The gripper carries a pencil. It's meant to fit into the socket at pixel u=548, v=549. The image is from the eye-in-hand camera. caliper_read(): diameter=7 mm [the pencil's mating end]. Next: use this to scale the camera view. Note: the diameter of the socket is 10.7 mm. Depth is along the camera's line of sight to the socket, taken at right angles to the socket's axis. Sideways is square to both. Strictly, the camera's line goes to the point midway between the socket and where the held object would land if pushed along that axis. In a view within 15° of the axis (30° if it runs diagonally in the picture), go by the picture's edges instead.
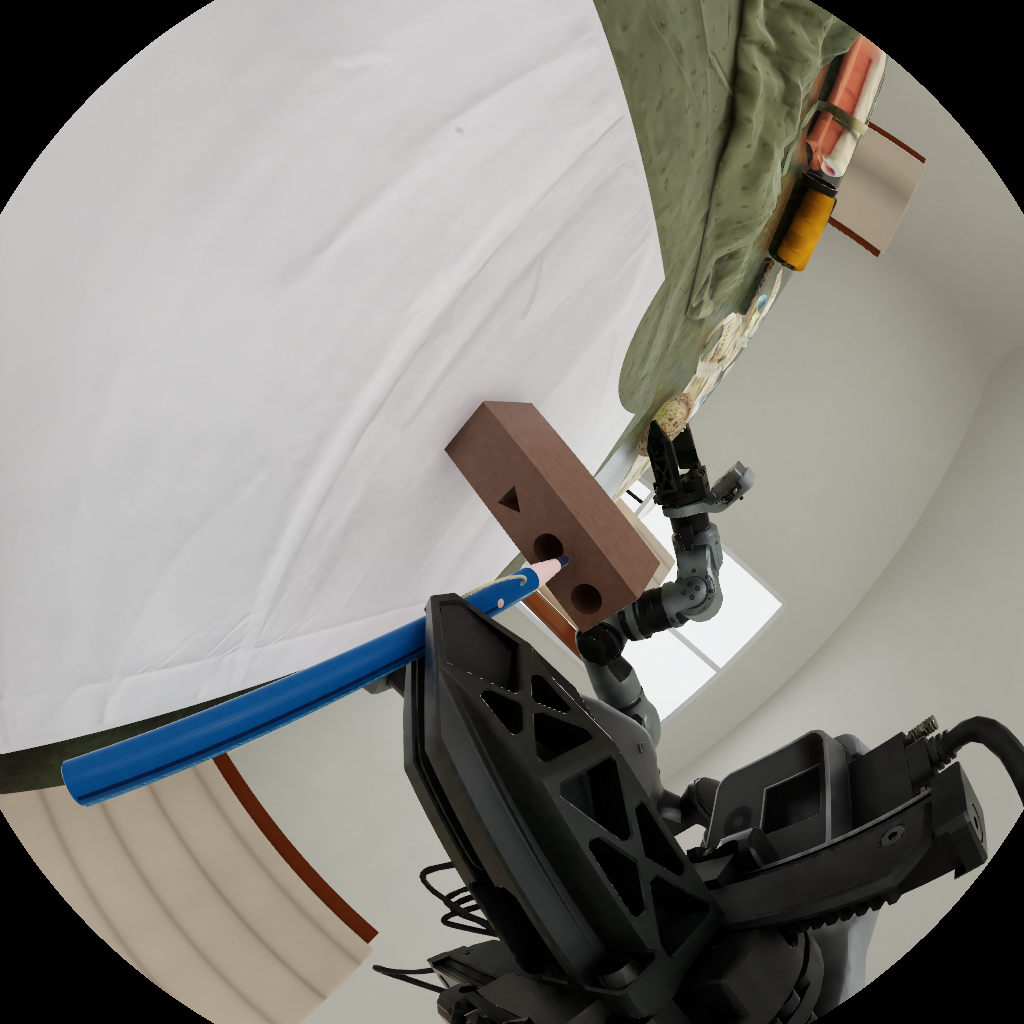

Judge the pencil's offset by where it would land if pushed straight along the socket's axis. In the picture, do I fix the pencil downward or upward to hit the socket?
Fix it upward in the picture.

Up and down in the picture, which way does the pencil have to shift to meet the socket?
Up

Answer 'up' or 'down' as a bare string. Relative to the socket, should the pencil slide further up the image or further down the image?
up

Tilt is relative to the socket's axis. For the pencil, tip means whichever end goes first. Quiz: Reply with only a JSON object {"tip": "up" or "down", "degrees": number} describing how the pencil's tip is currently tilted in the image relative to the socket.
{"tip": "down", "degrees": 5}

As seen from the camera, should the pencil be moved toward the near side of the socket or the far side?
far

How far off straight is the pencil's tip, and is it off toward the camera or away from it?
4°, toward the camera

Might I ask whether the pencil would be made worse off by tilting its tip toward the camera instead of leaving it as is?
Yes
